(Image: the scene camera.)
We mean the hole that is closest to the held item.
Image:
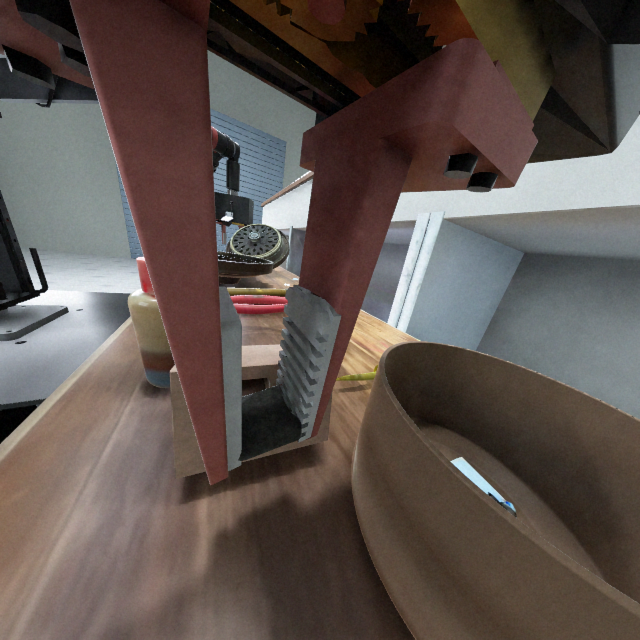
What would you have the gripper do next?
Swing the held item's rear end 6 degrees to the left and 6 degrees toward the viewer, pivoting on its leading end. Twist it 4 degrees clockwise, as seen from its rear end. Shift the held item 2.7 mm to the left and 2.2 mm away from the viewer. Then push it straight in.
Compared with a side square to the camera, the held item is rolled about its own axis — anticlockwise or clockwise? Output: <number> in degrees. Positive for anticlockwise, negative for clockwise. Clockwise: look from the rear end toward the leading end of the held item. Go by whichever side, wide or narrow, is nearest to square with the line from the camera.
-11
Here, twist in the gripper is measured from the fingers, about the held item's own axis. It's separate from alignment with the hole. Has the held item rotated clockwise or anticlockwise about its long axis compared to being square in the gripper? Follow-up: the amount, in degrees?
1 degree anticlockwise
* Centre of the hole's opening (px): (247, 387)
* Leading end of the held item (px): (256, 395)
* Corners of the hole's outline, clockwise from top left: (222, 382), (270, 377), (269, 391), (223, 397)
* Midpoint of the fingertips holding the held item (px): (262, 424)
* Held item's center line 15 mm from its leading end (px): (266, 427)
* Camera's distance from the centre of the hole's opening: 8.4 cm
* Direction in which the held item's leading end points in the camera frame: [-0.46, -0.26, 0.85]
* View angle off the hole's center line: 29 degrees
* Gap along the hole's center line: 10.8 mm
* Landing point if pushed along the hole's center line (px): (254, 380)
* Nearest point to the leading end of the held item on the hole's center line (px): (248, 402)
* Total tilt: 8 degrees
